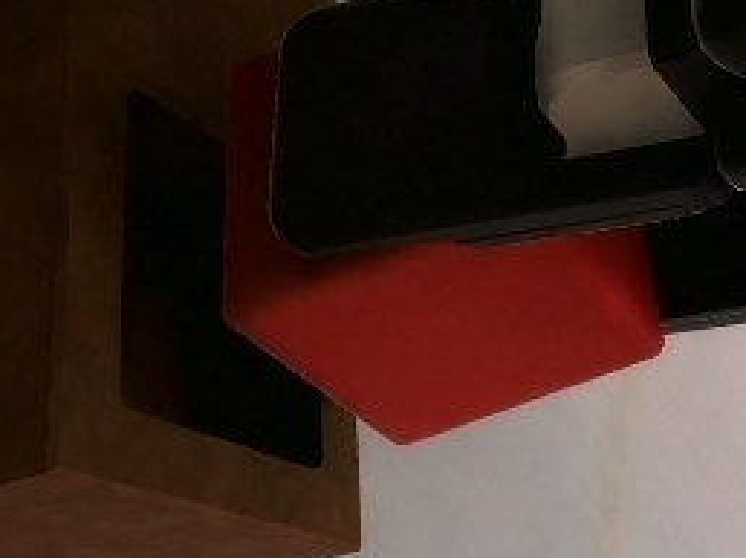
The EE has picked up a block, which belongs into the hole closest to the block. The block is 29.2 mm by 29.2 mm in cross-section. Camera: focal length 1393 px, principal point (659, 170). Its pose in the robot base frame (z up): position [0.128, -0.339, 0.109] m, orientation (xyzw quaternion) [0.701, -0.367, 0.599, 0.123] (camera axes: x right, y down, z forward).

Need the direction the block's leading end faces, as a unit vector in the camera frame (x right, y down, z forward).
[-0.91, 0.35, 0.20]
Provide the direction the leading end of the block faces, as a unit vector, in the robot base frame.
[-0.09, -0.04, -1.00]
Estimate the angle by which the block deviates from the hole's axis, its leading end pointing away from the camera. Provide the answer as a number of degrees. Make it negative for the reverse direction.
-2.8
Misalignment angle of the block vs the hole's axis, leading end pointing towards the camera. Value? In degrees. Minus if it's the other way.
2.8
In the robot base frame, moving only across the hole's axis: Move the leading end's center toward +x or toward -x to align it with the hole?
-x
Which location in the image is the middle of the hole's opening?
(230, 287)
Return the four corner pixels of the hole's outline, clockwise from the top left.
(128, 84), (313, 200), (323, 472), (118, 405)
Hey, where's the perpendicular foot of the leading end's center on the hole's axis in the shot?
(293, 269)
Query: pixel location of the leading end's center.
(311, 262)
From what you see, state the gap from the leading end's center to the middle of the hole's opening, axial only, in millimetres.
6.9
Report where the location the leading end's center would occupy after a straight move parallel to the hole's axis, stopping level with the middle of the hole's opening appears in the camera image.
(250, 280)
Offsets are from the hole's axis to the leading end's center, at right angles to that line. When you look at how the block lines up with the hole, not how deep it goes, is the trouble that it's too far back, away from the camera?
Yes
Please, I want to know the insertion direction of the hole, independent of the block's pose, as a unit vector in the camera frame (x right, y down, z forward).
[-0.93, 0.27, 0.25]
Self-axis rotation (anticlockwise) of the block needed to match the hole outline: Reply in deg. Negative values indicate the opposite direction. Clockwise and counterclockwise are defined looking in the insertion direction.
10.9
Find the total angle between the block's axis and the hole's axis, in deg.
5.7
